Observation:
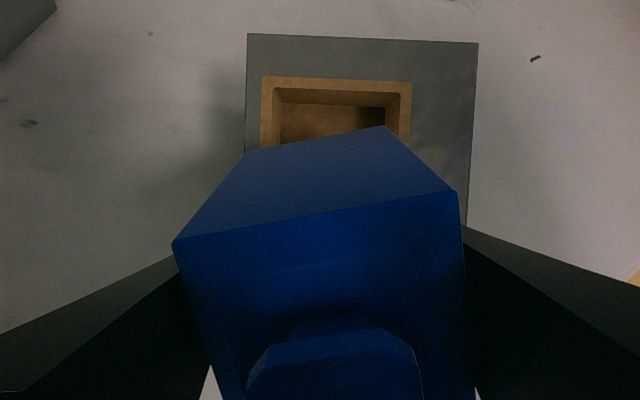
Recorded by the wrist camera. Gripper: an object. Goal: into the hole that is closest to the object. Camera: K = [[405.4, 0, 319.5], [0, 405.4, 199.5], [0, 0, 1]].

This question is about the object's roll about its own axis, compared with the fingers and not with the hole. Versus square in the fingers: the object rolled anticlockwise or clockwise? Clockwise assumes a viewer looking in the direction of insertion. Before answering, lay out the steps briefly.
Across its leading end, its midline runs from (260, 215) to (395, 191)
Square in the fingers, that would run from (259, 208) to (395, 199)
So it's rolled about 7° anticlockwise
Final answer: anticlockwise
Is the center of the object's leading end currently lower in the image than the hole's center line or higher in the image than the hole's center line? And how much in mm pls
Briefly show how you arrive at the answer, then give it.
Leading end at (327, 203), hole at (333, 152)
Gap along the axis ≈ 14.3 mm
Pushed straight in, it lands at (326, 200)
Its miss has a component of 47.6 px toward the bottom of the picture
Scale that way ≈ 2.72 px/mm
Offset = 47.6 / 2.72 = 17.5 mm
Final answer: lower, 17.5 mm
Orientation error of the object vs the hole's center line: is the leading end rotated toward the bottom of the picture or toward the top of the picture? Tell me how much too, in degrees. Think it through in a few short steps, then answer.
Leading end at (327, 203)
50 mm back along its center line: (332, 278)
If it were straight, that would be at (331, 222)
The difference has a component of 57.2 px toward the bottom of the picture
At about 4.6 px/mm, that's 57.2 / 4.6 = 12.4 mm
Its tail end leans asin(12.4 / 50) = 14° that way, so its leading end points toward the top of the picture
Final answer: up, 14 deg
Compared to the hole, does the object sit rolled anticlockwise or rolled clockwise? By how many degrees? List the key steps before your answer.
Across its leading end, its midline runs from (260, 215) to (395, 191)
Matched to the hole, that would run from (258, 200) to (395, 206)
So it's rolled about 13° anticlockwise
Final answer: anticlockwise, 13 deg
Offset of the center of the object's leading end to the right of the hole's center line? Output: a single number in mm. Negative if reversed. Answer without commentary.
-2.7
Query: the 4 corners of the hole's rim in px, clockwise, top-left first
(272, 87), (400, 92), (394, 217), (268, 212)
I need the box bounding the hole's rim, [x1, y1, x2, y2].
[268, 87, 400, 217]
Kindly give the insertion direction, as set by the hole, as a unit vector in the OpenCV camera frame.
[0.00, -0.07, 1.00]
